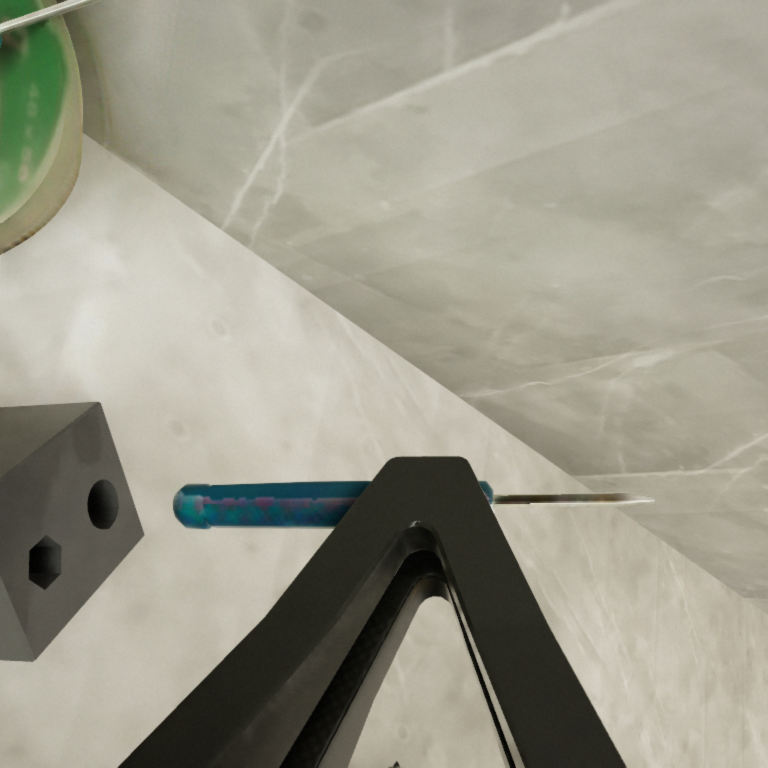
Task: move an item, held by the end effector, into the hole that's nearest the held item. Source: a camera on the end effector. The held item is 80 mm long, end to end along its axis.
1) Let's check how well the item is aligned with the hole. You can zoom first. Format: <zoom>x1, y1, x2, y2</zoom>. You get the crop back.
<zoom>70, 330, 380, 640</zoom>
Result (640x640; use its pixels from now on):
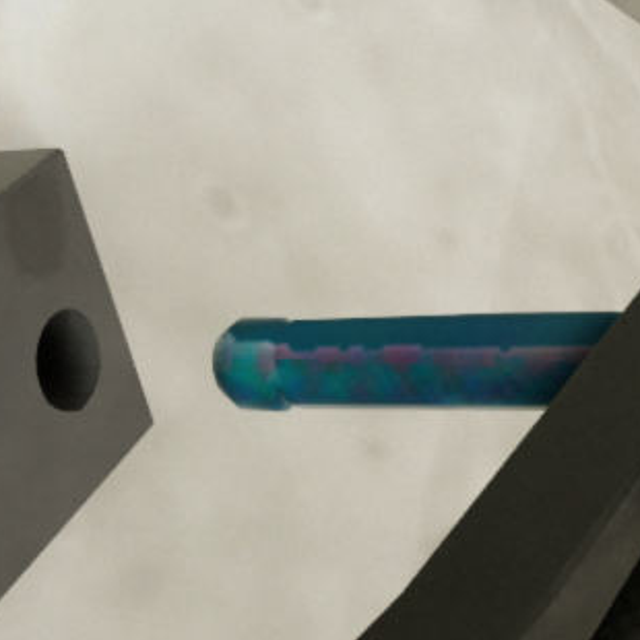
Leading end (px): [222, 363]
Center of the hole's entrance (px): [69, 361]
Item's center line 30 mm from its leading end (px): [563, 358]
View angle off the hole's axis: 54 degrees
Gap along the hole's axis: 15.3 mm
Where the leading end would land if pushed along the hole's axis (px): [67, 365]

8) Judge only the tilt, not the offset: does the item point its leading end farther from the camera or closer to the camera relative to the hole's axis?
Closer
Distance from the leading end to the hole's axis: 0.4 mm
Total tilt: 5 degrees
